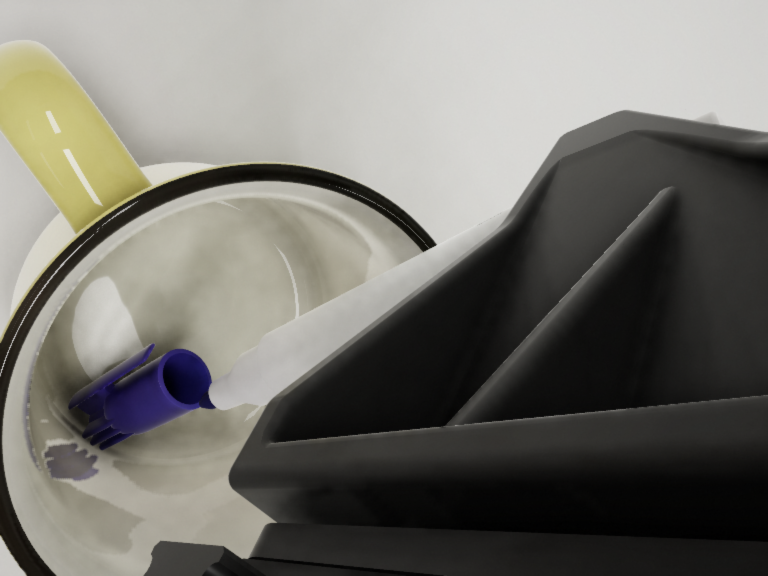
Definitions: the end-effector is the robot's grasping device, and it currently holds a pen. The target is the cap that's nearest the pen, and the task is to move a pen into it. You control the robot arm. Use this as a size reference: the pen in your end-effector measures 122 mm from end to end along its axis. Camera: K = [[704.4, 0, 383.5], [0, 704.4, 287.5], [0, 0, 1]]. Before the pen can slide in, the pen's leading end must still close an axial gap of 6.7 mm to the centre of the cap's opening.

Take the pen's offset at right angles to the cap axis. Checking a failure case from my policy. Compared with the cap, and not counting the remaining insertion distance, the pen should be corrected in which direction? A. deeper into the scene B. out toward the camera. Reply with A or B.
A
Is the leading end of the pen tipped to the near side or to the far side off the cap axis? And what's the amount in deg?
1° to the near side
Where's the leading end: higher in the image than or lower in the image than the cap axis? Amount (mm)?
7.2 mm lower
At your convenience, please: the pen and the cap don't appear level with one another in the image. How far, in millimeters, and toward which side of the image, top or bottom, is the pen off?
Toward the bottom, 7.2 mm
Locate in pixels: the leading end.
(201, 404)
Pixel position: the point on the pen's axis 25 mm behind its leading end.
(273, 370)
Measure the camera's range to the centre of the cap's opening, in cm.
18.0 cm
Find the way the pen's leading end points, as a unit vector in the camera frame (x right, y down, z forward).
[-0.76, 0.38, 0.53]
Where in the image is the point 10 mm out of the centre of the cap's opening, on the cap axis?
(211, 365)
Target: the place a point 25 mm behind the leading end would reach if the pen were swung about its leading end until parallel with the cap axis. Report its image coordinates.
(272, 369)
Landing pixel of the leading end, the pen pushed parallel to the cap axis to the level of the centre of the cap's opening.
(184, 413)
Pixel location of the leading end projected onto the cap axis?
(203, 369)
